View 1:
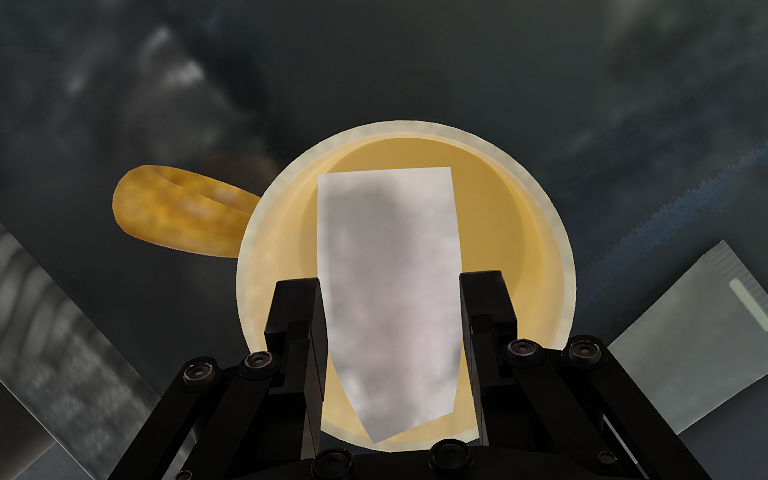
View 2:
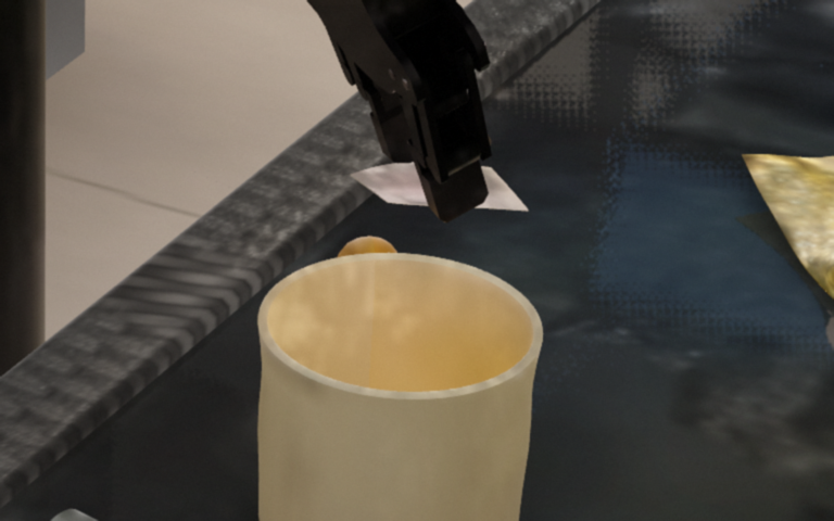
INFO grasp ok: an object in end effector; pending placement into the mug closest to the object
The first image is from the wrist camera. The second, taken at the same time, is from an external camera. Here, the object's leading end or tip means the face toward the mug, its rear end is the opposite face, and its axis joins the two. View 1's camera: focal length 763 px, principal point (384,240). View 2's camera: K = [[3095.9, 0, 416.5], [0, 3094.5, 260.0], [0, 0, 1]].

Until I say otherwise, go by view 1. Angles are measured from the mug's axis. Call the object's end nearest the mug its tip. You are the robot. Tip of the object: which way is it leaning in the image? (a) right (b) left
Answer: b
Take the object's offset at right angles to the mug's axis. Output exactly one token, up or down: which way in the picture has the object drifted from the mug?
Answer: up
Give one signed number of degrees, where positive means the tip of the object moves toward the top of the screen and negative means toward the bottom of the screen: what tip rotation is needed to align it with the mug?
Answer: 15
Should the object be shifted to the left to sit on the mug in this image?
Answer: No
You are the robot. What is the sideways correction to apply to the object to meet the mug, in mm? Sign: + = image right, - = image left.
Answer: +1 mm
